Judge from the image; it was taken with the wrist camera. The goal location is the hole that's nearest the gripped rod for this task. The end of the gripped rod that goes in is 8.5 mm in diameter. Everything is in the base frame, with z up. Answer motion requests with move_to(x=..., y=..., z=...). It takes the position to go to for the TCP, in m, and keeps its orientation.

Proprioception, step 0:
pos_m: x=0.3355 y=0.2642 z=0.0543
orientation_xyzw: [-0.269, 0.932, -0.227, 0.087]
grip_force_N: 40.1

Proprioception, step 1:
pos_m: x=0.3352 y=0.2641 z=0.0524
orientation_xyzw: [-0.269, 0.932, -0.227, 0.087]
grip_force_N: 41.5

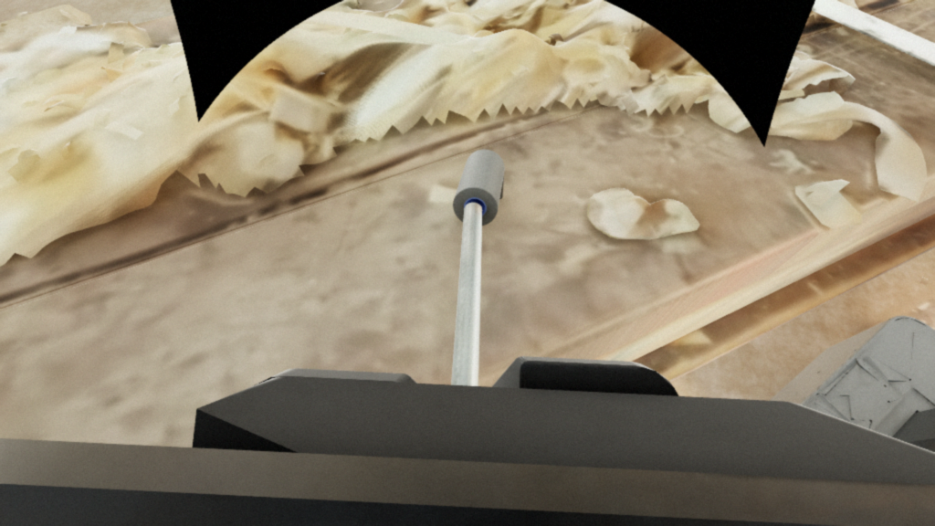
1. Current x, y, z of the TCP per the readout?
x=0.3352 y=0.2641 z=0.0524

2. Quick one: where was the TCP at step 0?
x=0.3355 y=0.2642 z=0.0543

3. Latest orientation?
[-0.269, 0.932, -0.227, 0.087]
